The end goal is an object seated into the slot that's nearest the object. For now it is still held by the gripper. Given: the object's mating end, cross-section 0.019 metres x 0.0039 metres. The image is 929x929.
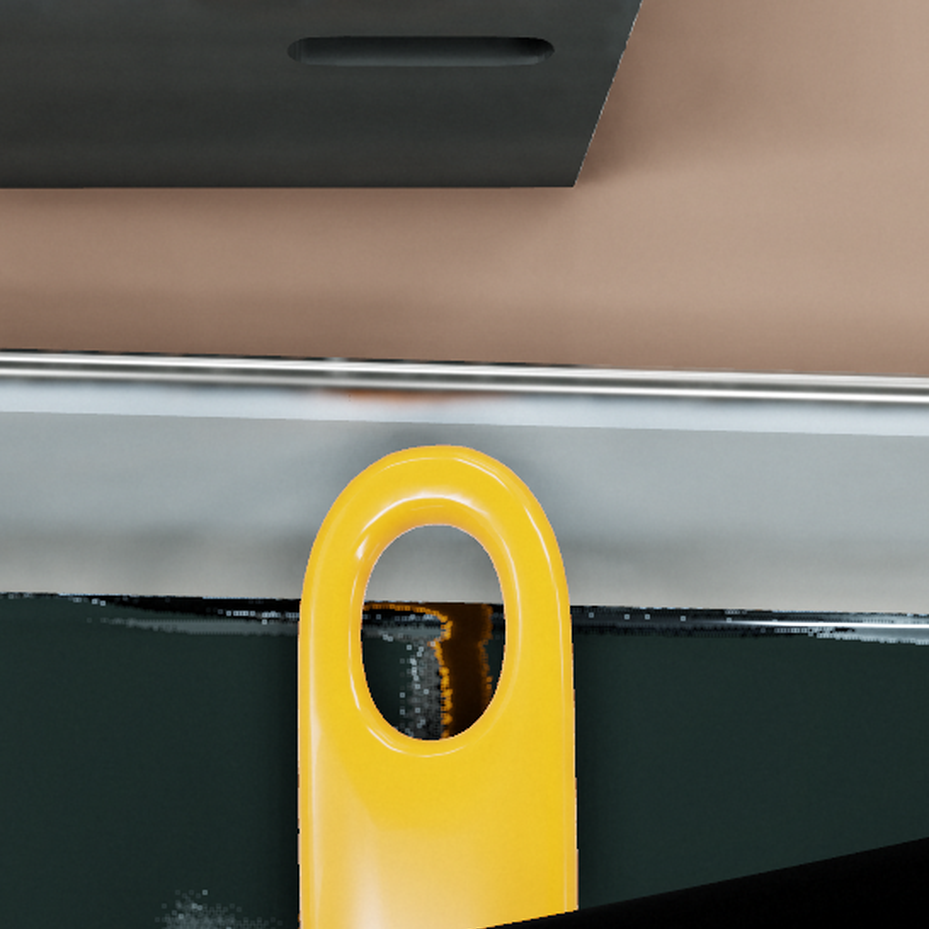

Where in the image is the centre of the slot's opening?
[420, 51]
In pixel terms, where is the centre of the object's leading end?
[429, 446]
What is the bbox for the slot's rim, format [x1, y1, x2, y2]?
[286, 36, 554, 65]
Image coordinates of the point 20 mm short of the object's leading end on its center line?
[433, 736]
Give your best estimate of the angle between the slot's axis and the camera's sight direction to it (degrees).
63.3
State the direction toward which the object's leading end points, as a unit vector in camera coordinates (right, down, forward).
[0.00, -0.96, 0.29]
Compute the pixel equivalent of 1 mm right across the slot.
13.5
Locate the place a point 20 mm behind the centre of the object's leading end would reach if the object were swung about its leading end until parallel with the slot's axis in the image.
[436, 737]
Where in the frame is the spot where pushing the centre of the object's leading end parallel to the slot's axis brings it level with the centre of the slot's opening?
[419, 46]
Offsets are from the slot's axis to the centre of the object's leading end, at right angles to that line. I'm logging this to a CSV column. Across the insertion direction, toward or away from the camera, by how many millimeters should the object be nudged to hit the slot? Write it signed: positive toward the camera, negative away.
-0.8
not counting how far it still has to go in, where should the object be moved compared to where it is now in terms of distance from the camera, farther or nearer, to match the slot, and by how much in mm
farther, 0.8 mm
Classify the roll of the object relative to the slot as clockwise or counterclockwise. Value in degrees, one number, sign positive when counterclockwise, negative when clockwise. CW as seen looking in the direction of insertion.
+20.0
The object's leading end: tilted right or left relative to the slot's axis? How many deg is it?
0.7° right
